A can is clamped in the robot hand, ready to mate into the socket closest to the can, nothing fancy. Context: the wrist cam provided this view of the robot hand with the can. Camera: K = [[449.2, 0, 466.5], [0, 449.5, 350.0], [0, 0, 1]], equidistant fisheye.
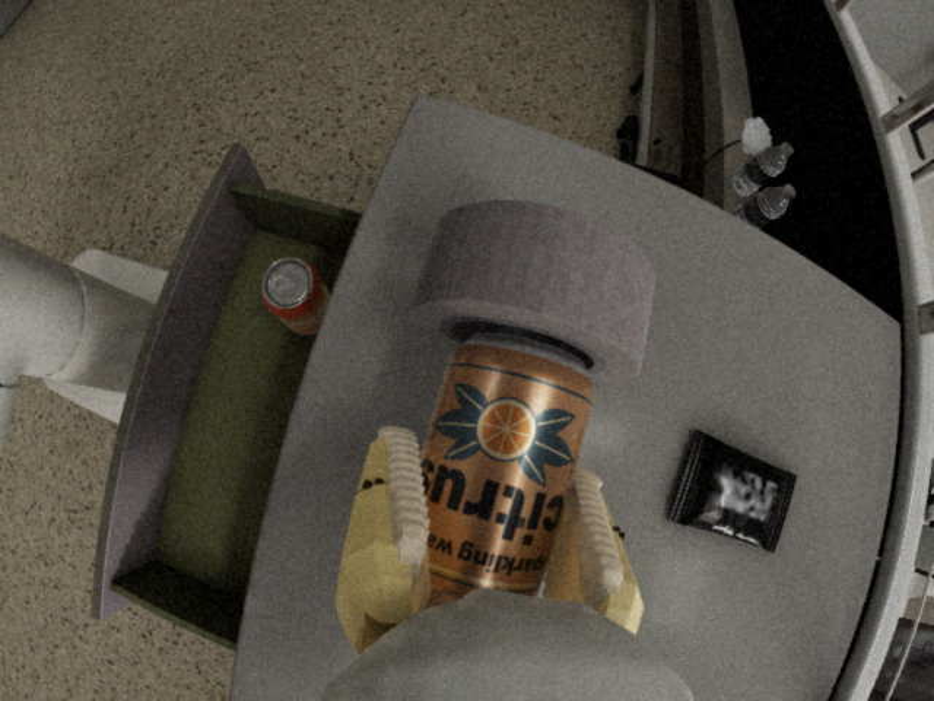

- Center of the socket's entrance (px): (521, 349)
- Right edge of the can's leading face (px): (586, 368)
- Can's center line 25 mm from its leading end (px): (513, 408)
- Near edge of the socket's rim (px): (526, 329)
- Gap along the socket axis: 2.1 mm
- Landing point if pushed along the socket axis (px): (529, 348)
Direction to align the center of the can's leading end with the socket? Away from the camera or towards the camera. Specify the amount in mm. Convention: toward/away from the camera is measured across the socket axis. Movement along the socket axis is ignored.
Unclear from this view: probably between 3.0 mm towards and 10.0 mm away. I'd look again from closer, or from another side.
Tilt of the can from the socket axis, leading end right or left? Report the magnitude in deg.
0°
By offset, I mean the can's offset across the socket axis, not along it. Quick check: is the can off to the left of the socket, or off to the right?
It's off to the right.
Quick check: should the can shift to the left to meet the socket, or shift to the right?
It should shift to the left.
